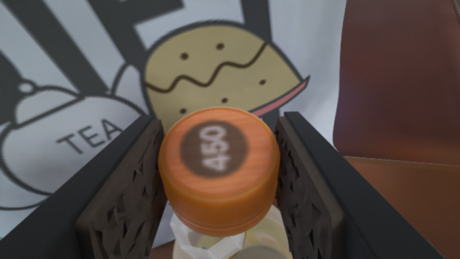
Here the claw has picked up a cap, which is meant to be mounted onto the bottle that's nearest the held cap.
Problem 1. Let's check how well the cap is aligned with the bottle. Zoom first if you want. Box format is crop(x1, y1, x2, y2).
crop(130, 59, 330, 259)
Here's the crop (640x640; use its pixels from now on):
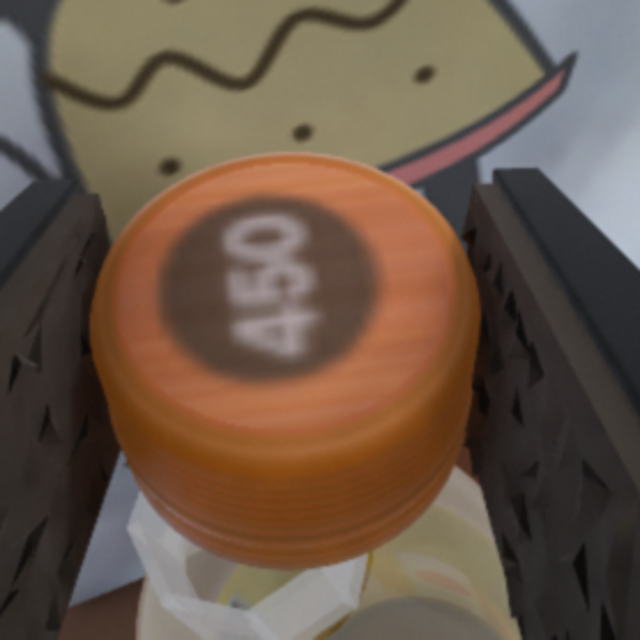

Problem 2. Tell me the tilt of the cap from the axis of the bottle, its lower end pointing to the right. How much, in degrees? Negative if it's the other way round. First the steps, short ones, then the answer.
Lower end at (293,401)
10 mm back along its center line: (288,342)
If it were straight, that would be at (265,348)
The difference has a component of 22.4 px to the right
At about 11.42 px/mm, that's 22.4 / 11.42 = 2.0 mm
Its top leans asin(2.0 / 10) = 12° that way, so its lower end points to the left
=> -12

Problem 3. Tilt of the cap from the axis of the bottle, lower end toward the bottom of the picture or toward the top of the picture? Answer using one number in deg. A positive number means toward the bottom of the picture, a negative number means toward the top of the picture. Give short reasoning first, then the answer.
Lower end at (293,401)
10 mm back along its center line: (288,342)
If it were straight, that would be at (265,348)
The difference has a component of 4.5 px toward the top of the picture
At about 10.23 px/mm, that's 4.5 / 10.23 = 0.4 mm
Its top leans asin(0.4 / 10) = 2° that way, so its lower end points toward the bottom of the picture
=> 2

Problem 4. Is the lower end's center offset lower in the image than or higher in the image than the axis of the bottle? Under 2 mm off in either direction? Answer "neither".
neither

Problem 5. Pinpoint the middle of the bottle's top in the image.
(238,502)

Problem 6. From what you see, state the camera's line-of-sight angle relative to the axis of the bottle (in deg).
27 deg

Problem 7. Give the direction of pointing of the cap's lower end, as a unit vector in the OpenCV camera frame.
[0.02, 0.64, 0.76]

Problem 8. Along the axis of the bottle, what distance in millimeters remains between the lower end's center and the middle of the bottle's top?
21.4 mm

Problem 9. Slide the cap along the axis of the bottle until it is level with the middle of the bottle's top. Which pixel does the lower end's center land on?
(339,486)
